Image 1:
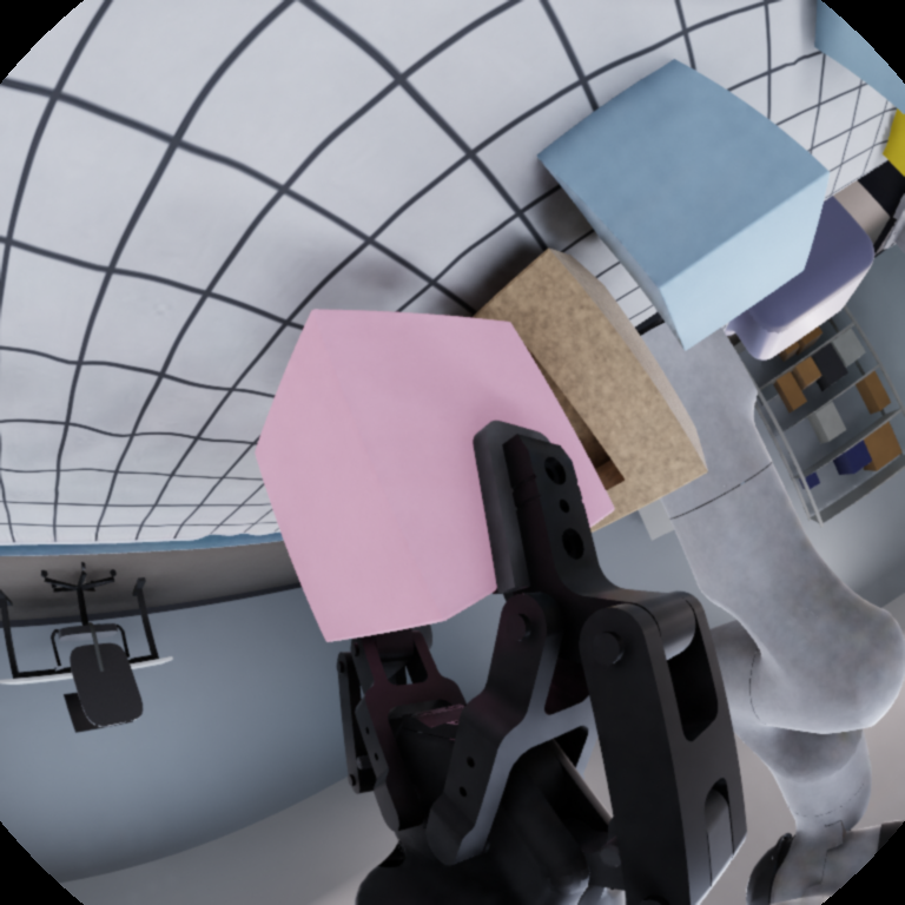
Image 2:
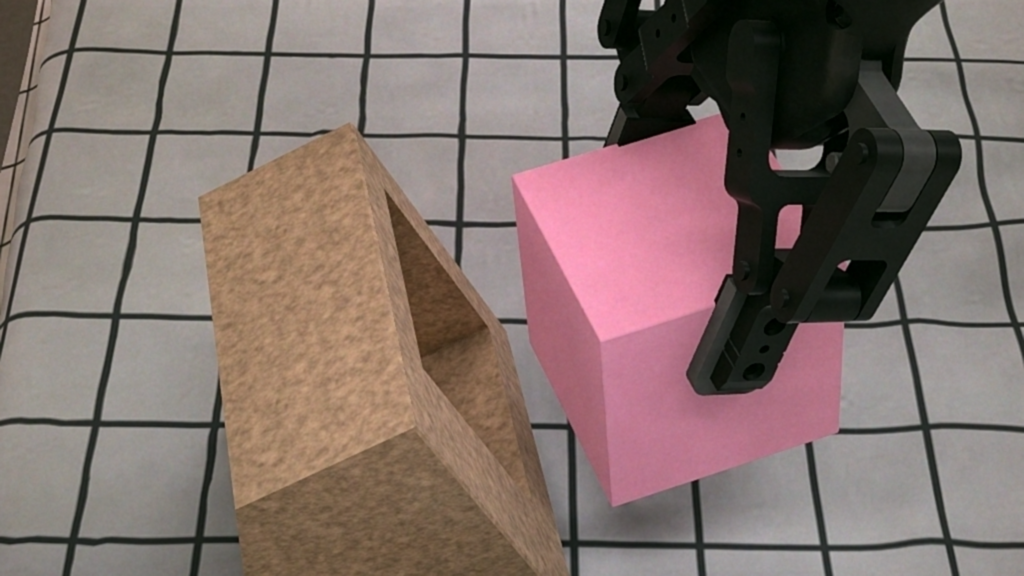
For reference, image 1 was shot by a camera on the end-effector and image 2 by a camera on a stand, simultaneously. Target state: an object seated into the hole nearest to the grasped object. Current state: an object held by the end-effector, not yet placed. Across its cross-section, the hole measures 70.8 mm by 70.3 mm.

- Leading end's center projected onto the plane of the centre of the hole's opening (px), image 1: [516, 431]
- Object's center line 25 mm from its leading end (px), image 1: [442, 473]
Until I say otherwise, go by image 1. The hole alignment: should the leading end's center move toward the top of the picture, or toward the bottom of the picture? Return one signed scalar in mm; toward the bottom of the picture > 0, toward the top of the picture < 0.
11.1
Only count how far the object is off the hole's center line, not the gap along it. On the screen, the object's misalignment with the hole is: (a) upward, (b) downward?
(a) upward
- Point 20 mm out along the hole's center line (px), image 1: [496, 475]
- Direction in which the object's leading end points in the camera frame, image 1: [0.72, -0.17, 0.68]
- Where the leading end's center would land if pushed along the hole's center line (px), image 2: [474, 381]
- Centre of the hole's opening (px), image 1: [511, 454]
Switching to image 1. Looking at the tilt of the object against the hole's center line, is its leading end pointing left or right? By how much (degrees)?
20 degrees right
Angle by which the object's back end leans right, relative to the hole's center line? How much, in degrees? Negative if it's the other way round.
-20
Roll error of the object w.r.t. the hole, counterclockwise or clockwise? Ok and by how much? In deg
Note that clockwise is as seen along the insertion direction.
1 degree counterclockwise
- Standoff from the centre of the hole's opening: 27.5 mm
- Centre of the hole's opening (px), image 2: [458, 346]
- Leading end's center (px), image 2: [561, 341]
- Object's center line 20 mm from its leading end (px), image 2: [627, 321]
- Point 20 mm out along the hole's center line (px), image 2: [521, 316]
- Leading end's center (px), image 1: [493, 458]
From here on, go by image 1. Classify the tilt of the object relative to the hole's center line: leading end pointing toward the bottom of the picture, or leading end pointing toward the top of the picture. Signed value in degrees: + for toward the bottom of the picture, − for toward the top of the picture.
8
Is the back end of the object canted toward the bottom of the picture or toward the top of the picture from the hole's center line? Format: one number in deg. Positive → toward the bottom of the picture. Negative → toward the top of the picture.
-8
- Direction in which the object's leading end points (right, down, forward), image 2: [-0.94, 0.29, -0.18]
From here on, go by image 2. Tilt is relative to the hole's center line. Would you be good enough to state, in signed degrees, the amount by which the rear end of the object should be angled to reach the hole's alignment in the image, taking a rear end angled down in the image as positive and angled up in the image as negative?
-7°
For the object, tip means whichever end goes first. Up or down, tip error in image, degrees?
Up 7°
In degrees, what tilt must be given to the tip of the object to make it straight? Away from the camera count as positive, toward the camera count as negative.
+21°
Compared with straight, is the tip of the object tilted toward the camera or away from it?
The tip is tilted 21° toward the camera.
